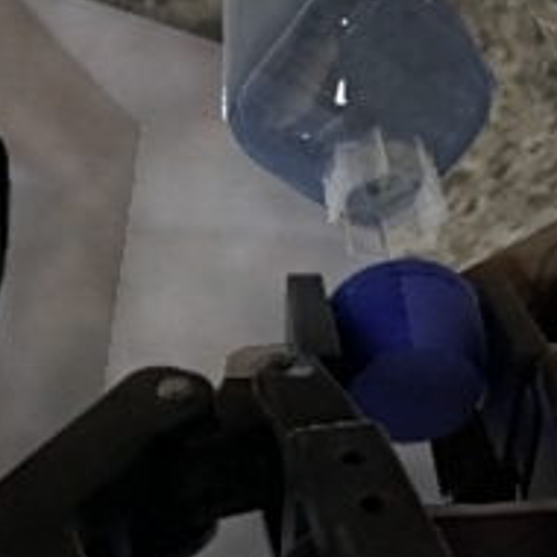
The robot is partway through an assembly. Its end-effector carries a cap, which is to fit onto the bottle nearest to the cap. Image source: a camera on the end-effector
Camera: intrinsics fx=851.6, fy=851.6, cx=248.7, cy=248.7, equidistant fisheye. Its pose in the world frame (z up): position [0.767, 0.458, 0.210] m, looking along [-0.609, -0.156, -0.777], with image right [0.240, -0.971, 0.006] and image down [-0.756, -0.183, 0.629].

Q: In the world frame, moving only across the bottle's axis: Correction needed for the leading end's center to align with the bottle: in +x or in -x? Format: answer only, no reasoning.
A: +x

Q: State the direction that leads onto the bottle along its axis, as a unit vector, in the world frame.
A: [0.00, 0.00, -1.00]

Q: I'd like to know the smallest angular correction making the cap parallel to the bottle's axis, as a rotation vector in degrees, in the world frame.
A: [1, -2, 0]

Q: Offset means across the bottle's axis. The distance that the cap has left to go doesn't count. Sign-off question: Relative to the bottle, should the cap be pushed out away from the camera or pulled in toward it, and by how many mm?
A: In toward the camera, 5 mm

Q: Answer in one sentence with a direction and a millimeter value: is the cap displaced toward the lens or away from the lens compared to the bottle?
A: It is displaced 5 mm away from the lens.

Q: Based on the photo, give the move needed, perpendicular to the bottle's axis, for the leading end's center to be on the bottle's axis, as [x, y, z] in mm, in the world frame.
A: [5.2, 0.1, 0.0]

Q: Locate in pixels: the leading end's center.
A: (399, 319)

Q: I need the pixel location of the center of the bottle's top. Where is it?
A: (390, 217)

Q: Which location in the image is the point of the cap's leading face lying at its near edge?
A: (386, 257)

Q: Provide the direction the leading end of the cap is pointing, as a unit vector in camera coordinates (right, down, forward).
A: [0.01, -0.60, 0.80]

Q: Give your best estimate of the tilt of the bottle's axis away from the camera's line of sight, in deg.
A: 38°

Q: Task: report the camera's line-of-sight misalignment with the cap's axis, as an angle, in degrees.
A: 42°

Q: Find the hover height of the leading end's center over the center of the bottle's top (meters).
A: 0.026 m

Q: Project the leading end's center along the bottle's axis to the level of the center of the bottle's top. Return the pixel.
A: (382, 236)
